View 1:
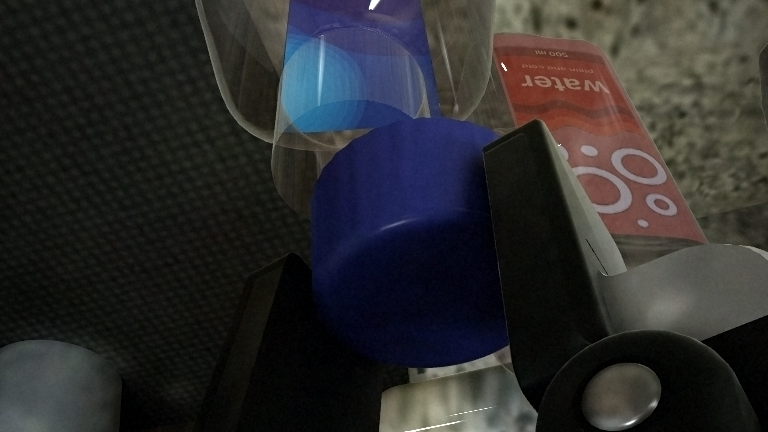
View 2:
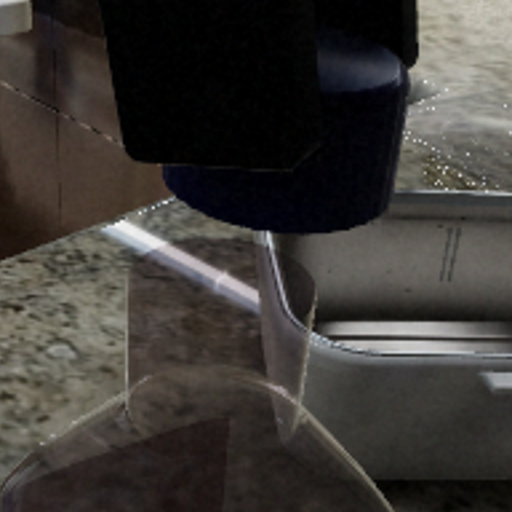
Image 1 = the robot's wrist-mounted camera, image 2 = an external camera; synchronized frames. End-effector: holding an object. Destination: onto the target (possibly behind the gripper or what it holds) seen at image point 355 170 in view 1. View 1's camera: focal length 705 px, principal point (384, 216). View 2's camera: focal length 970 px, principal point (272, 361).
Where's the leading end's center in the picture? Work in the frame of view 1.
(422, 208)
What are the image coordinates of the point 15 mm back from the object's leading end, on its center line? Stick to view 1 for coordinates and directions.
(435, 291)
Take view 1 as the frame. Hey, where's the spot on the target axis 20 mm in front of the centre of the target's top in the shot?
(358, 265)
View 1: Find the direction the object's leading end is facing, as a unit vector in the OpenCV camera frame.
[-0.06, -0.69, 0.72]
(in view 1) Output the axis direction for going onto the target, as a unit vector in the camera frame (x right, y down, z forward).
[-0.05, -0.68, 0.73]
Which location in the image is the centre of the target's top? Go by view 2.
(223, 284)
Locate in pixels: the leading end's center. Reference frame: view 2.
(277, 177)
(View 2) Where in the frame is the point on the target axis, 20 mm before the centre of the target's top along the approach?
(233, 144)
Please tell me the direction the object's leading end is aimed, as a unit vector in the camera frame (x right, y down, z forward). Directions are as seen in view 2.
[-0.11, 0.80, 0.58]
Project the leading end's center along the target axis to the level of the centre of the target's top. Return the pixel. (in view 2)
(269, 260)
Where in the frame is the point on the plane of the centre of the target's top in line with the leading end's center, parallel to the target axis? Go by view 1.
(415, 152)
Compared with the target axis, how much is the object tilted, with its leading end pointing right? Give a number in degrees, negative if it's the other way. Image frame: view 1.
-1
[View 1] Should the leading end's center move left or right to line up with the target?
Left
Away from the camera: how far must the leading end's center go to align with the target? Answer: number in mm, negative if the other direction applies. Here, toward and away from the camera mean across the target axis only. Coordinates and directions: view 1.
2.4
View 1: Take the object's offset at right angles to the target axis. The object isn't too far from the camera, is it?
No, it isn't.
